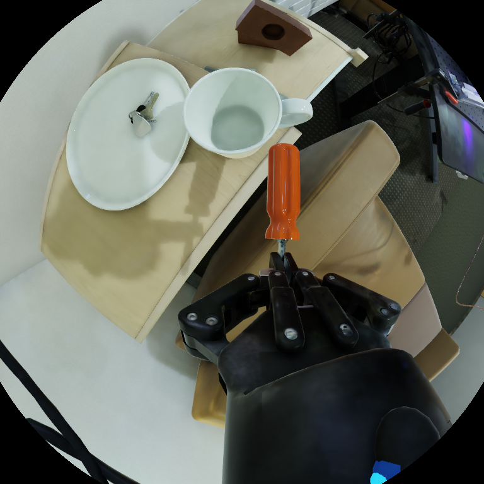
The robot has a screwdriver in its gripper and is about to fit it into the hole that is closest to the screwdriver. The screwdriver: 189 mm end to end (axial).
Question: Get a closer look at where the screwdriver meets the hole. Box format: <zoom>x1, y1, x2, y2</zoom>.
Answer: <zoom>100, 0, 400, 300</zoom>
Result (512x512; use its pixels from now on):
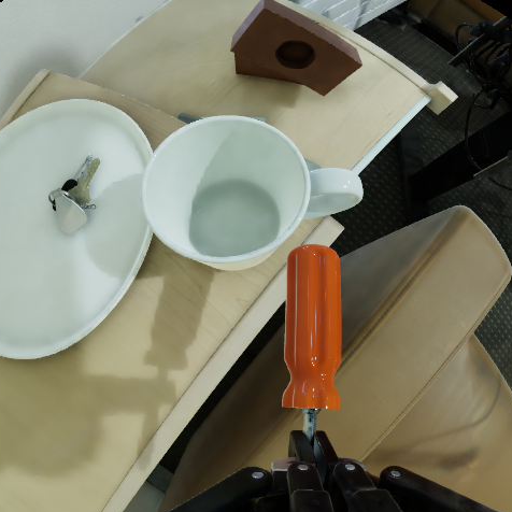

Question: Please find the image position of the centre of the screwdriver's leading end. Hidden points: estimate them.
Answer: (313, 252)

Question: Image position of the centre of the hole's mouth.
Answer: (295, 55)

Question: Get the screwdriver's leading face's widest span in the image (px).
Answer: 46 px

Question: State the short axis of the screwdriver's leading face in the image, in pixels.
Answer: 20 px

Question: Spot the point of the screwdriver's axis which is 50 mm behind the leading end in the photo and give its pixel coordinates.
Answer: (313, 340)

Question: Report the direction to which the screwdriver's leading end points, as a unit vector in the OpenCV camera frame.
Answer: [0.05, -1.00, -0.02]

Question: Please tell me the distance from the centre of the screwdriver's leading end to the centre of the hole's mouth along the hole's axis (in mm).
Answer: 205.1 mm

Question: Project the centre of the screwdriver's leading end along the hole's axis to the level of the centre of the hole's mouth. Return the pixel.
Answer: (299, 62)

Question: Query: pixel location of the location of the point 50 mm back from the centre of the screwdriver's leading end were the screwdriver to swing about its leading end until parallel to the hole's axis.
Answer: (313, 340)

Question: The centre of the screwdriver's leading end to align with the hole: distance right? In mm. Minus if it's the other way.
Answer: -2.3

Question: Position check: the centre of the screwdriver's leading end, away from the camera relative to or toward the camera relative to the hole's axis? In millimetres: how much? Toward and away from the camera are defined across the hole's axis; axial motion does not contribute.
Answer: away, 9.1 mm

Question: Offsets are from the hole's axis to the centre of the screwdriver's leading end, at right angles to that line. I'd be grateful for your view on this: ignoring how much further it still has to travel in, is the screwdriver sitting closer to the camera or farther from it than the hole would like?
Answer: farther
